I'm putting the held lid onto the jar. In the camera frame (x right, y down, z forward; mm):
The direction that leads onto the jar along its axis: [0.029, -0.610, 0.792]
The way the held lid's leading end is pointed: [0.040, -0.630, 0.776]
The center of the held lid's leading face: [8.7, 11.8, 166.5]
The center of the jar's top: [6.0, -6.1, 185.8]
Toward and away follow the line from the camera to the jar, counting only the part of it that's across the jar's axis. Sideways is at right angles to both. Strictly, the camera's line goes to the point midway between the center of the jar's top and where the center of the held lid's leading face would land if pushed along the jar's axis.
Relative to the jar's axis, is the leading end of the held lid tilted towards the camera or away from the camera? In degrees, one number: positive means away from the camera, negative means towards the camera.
-1

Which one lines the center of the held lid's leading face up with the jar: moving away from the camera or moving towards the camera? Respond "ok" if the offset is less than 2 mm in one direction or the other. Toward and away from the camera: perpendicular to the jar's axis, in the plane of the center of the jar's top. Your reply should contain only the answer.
Towards

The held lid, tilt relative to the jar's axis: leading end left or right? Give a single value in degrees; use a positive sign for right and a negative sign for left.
1
